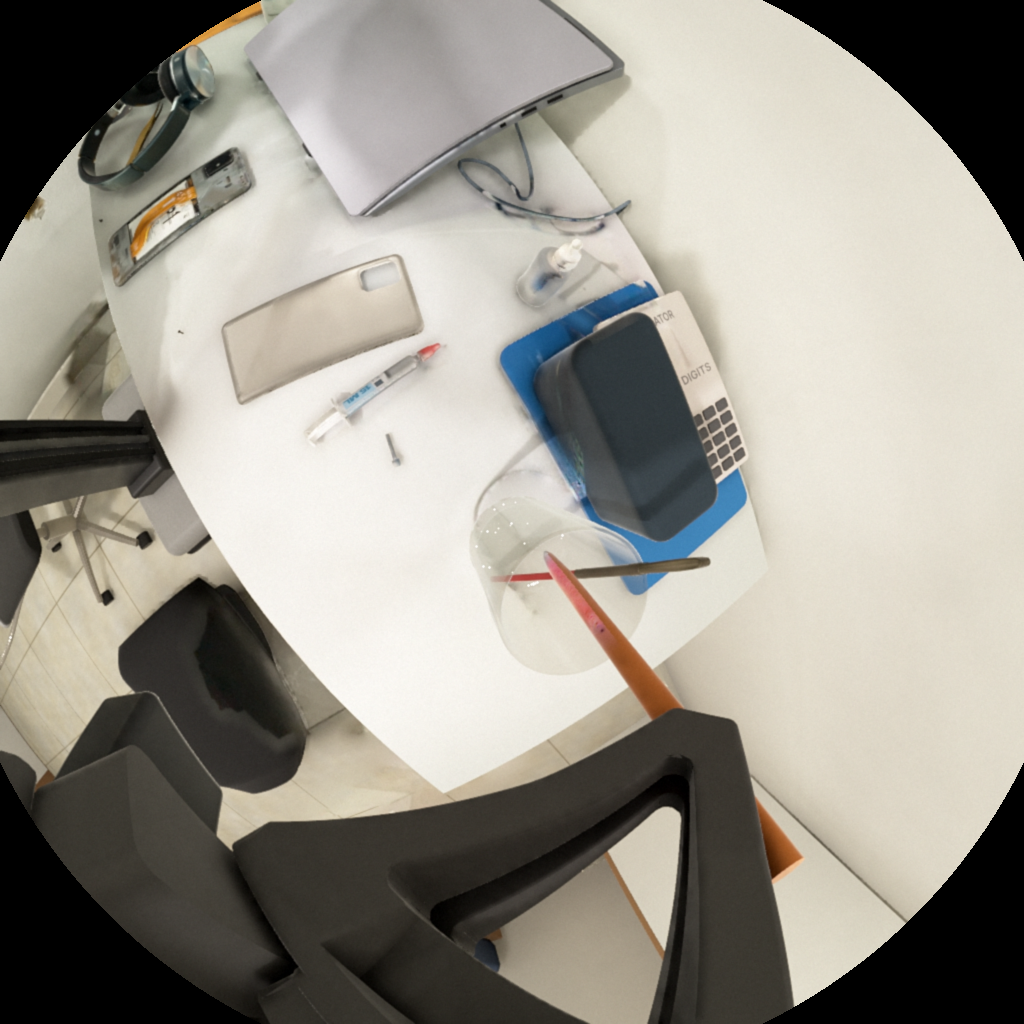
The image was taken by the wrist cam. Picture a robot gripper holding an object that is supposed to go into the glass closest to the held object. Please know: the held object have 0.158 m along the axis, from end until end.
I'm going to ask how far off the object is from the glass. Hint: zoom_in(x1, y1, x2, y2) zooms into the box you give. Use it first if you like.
zoom_in(270, 250, 790, 770)
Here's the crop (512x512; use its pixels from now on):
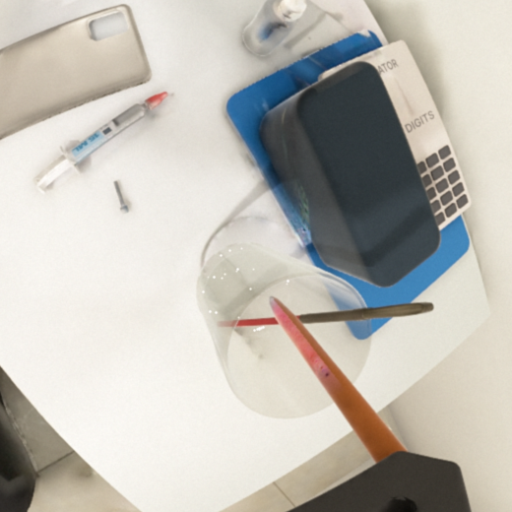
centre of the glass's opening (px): (303, 351)
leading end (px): (271, 297)
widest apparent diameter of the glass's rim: 152 px
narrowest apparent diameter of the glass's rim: 127 px
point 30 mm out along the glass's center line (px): (328, 377)
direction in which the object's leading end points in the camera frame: [-0.17, -0.23, 0.96]
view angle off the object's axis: 24.0°

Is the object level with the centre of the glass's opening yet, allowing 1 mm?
yes
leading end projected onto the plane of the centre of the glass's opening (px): (270, 297)
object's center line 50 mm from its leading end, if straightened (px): (314, 335)

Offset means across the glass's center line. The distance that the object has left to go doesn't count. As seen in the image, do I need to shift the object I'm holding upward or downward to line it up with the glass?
downward

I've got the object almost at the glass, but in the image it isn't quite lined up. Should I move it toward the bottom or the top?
bottom

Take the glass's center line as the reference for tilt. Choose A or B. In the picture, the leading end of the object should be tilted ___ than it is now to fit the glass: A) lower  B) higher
A

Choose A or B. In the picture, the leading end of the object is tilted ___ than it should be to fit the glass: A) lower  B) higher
B

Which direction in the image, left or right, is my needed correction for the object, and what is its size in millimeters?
Right, 18 mm

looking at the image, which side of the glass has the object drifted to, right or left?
left
